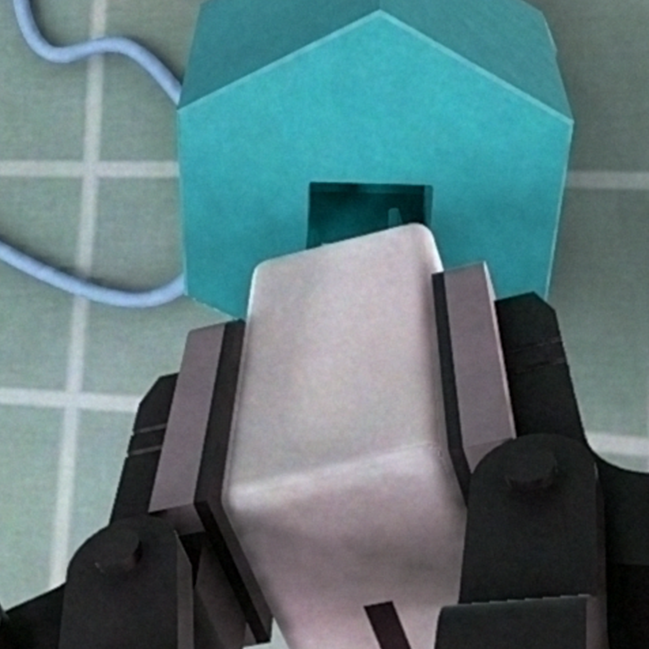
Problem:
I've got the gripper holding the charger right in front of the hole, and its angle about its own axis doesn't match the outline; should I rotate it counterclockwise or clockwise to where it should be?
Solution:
Rotate it 19° clockwise.

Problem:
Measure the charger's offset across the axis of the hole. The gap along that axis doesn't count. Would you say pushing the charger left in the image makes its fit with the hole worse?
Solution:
Yes

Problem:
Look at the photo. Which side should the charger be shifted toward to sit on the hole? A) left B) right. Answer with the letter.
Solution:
B

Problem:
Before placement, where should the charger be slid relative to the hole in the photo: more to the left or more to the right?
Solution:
It should be slid more to the right.

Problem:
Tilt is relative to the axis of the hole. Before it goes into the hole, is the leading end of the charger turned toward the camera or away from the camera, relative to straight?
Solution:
away
